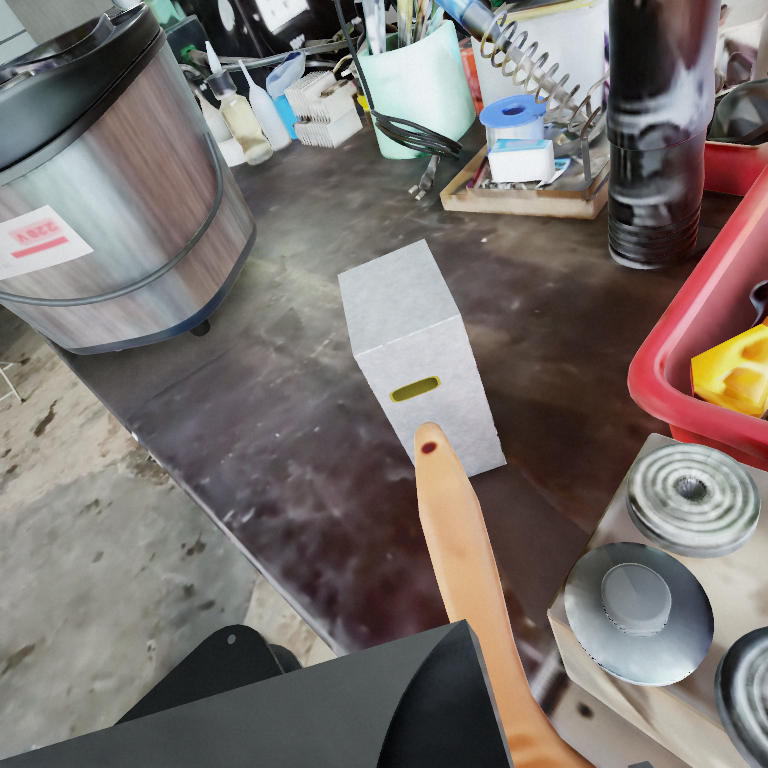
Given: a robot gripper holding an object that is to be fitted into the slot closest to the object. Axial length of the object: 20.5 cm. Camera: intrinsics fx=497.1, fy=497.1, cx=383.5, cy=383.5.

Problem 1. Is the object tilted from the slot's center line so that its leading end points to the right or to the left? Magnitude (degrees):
1° right
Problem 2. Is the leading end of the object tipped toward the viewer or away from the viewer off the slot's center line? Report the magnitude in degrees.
8° away
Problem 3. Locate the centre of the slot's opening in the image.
[415, 389]
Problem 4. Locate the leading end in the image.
[426, 425]
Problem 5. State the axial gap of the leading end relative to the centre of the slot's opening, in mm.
18.9
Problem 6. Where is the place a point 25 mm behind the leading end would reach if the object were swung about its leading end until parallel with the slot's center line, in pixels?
[440, 473]
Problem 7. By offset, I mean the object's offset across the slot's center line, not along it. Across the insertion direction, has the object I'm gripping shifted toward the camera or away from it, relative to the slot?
It has shifted away from the camera.
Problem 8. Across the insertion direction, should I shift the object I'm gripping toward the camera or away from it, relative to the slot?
I should shift it toward the camera.
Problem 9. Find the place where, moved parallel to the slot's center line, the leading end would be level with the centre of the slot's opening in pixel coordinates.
[416, 393]
